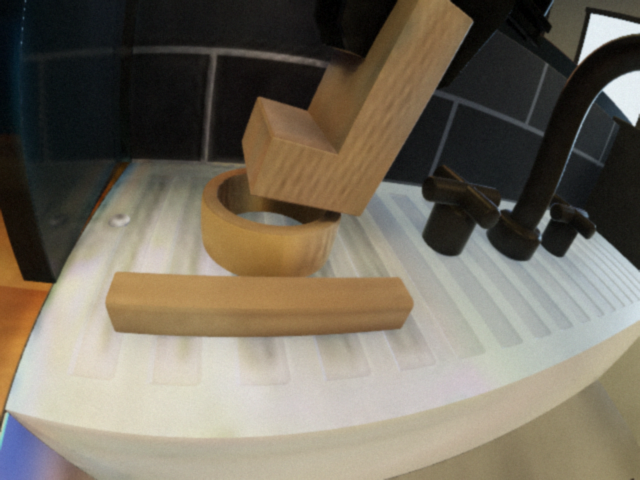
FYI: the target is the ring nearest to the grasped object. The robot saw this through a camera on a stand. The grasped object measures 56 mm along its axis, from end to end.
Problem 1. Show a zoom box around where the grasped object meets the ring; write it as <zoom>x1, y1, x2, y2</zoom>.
<zoom>90, 0, 430, 340</zoom>
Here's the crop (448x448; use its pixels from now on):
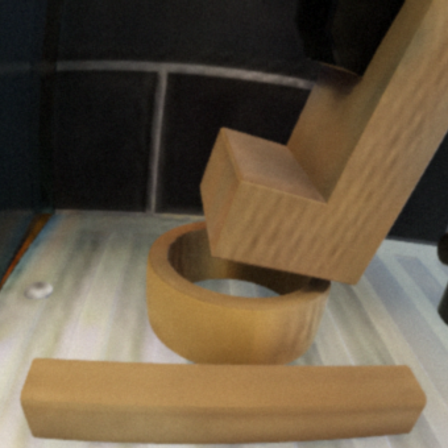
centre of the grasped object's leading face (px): (272, 233)
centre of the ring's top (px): (241, 257)
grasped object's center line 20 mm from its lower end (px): (313, 146)
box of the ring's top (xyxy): [147, 221, 332, 312]
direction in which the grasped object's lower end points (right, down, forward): [-0.40, 0.73, 0.55]
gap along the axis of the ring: 7.2 mm
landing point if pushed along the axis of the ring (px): (267, 263)
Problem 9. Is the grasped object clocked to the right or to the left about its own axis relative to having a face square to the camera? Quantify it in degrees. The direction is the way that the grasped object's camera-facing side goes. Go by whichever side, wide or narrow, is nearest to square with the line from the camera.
24.1° right
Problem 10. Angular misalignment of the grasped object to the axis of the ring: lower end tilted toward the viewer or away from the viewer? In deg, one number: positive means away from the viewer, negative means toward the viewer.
3.0
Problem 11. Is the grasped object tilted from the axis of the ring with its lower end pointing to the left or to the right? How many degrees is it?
11.9° left
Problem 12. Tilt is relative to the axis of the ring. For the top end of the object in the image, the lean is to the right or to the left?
right
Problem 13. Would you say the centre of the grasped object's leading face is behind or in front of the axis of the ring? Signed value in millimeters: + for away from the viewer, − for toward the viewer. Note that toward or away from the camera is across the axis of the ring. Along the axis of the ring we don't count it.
-0.7
